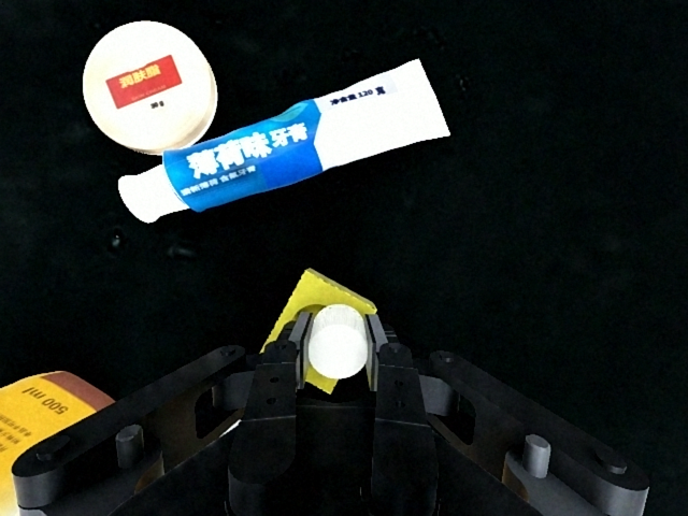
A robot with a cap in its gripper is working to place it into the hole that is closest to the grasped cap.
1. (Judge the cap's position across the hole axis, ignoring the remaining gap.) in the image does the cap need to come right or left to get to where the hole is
left

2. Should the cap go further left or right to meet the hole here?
left

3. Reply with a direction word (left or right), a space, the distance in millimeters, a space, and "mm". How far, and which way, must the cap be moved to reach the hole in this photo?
left 12 mm

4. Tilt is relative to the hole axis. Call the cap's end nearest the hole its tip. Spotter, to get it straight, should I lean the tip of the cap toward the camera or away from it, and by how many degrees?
Away from the camera, 12°

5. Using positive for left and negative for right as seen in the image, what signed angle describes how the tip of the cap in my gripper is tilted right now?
3°

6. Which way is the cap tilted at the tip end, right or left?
Left

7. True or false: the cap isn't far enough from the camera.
True
